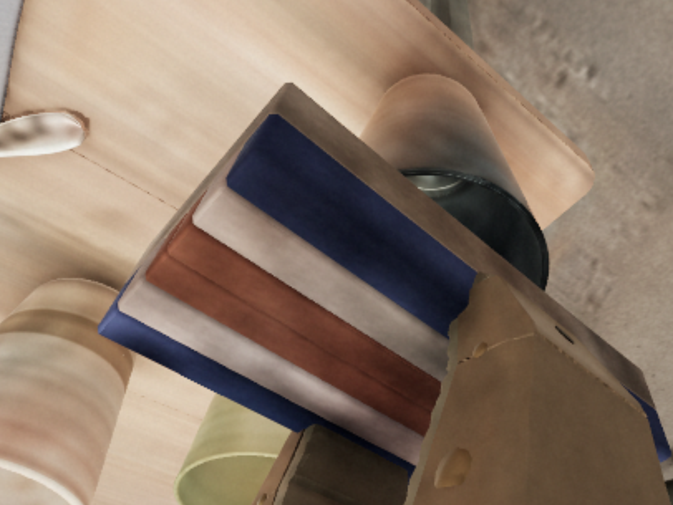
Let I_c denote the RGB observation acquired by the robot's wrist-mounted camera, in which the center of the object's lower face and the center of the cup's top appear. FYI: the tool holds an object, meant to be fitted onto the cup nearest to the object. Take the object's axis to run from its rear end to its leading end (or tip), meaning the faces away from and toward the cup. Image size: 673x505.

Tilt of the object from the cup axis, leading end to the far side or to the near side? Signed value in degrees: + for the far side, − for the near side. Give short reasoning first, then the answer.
Leading end at (422, 313)
30 mm back along its center line: (420, 402)
If it were straight, that would be at (421, 404)
The difference has a component of 1.8 px to the near side
At about 2.68 px/mm, that's 1.8 / 2.68 = 0.7 mm
Its rear end leans asin(0.7 / 30) = 1° that way, so its leading end points to the far side
=> 1
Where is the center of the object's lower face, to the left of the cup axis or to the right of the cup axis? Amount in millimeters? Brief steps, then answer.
Leading end at (422, 313), cup at (427, 278)
Gap along the axis ≈ 21.0 mm
Pushed straight on, it lands at (422, 263)
Its miss has a component of 5.1 px left
Scale that way ≈ 3.32 px/mm
Offset = 5.1 / 3.32 = 1.5 mm
=> Left, 1.5 mm
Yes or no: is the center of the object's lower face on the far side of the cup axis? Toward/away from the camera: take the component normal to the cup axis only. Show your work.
Leading end at (422, 313), cup at (427, 278)
Gap along the axis ≈ 21.0 mm
Pushed straight on, it lands at (422, 263)
Its miss has a component of 14.9 px to the near side
Scale that way ≈ 2.53 px/mm
Offset = 14.9 / 2.53 = 5.9 mm
=> No
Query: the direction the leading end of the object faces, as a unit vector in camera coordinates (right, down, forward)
[-0.03, -0.62, 0.78]
